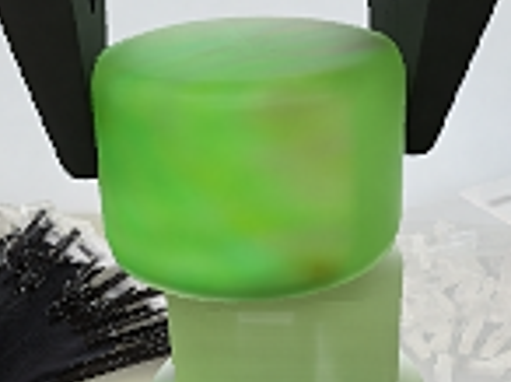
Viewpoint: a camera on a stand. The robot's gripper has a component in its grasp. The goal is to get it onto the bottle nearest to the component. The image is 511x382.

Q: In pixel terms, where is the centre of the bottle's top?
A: (282, 257)

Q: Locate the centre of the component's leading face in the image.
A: (253, 226)

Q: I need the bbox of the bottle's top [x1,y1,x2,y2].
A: [162, 206, 402, 324]

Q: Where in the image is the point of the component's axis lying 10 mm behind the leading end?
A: (249, 134)

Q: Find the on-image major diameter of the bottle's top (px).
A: 241

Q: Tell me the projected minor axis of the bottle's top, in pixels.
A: 118

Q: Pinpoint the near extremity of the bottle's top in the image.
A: (286, 324)

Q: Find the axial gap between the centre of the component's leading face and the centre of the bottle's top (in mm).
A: 2

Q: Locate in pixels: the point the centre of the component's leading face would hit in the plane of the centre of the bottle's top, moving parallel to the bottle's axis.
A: (253, 242)

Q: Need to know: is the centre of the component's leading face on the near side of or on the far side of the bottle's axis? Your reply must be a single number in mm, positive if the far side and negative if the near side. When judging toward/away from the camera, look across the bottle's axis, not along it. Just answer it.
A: 3

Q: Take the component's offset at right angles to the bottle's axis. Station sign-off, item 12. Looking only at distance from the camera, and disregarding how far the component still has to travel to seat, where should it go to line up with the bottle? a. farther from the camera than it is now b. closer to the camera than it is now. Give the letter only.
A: b
